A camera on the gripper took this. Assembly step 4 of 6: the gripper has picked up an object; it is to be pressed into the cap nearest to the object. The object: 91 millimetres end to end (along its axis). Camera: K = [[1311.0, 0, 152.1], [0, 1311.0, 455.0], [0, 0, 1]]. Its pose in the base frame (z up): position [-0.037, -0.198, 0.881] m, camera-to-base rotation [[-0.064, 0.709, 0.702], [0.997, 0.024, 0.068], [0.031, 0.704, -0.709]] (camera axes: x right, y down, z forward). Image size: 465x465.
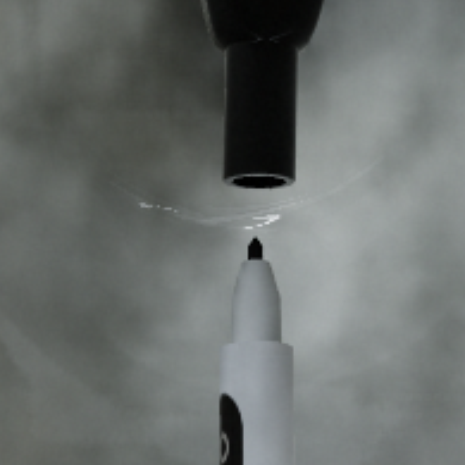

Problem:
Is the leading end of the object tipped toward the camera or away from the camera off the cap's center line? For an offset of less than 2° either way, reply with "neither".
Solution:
Away
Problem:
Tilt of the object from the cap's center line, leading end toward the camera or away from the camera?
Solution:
Away
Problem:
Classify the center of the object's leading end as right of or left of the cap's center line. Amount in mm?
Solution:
0 mm
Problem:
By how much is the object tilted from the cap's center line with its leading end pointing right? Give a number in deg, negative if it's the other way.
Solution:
-1.6
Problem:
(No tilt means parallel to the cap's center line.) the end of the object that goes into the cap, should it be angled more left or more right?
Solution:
right
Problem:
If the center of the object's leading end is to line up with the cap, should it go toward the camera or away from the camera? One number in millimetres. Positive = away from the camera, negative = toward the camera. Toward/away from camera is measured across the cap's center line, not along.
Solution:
2
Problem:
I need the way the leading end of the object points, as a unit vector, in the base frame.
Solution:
[-0.61, -0.01, -0.80]
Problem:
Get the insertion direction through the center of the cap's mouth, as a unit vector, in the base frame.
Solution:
[-0.70, 0.00, -0.72]
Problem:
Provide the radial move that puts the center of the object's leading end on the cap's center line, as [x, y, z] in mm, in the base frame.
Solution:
[1.1, 0.6, -1.1]
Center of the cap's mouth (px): [258, 182]
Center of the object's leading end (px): [255, 235]
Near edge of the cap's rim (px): [259, 175]
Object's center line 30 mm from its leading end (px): [257, 451]
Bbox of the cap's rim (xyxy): [232, 175, 285, 188]
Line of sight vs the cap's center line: 77.0°
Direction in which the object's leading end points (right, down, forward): [0.00, -0.99, 0.14]
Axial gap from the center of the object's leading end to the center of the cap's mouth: 8 mm
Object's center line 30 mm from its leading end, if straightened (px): [250, 453]
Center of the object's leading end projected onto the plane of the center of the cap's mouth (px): [256, 179]
